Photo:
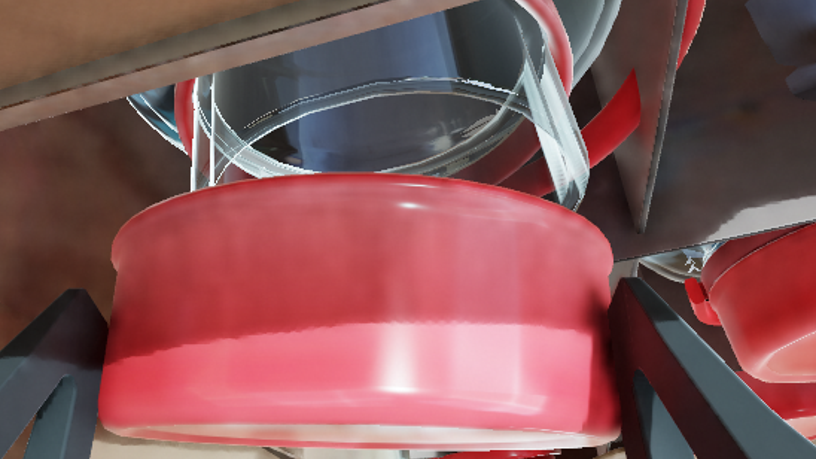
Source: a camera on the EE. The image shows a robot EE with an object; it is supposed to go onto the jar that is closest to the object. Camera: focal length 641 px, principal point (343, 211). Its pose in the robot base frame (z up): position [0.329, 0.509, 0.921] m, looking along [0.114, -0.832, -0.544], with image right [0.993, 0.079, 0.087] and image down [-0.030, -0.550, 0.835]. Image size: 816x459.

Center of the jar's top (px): (389, 223)
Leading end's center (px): (359, 273)
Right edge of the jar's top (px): (586, 197)
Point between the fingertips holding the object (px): (346, 302)
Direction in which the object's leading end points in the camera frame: [0.02, -0.93, 0.38]
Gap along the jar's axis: 15 mm
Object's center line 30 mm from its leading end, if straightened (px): (373, 401)
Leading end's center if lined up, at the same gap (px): (397, 277)
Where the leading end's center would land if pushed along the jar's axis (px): (353, 218)
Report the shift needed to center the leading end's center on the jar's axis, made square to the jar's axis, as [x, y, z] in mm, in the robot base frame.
[9.5, -2.8, 0.0]
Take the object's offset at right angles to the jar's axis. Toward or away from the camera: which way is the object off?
Toward the camera
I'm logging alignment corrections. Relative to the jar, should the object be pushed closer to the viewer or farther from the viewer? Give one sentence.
It should be pushed farther from the viewer.
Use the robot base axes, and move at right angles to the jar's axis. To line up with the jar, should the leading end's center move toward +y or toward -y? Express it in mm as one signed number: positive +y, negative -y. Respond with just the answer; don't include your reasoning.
-3
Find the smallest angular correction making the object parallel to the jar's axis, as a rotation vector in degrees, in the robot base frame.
[-11, 5, 0]
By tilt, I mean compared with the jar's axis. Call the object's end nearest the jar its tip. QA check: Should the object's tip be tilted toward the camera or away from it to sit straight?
The tip should be tilted 10° away from the camera.
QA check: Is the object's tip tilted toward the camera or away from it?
The tip is tilted 10° toward the camera.
